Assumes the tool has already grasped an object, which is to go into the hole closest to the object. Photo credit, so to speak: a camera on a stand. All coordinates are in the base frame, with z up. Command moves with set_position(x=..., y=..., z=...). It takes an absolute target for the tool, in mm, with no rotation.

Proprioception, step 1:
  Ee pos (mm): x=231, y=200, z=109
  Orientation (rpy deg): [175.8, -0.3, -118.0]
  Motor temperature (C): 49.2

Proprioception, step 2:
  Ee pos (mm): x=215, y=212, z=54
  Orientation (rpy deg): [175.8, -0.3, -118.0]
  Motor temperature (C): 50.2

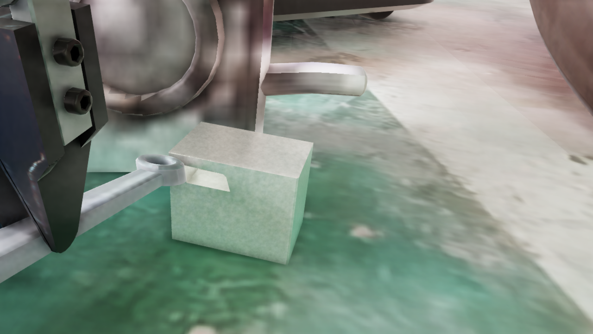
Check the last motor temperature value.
50.2 C

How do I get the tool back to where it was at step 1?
set_position(x=231, y=200, z=109)
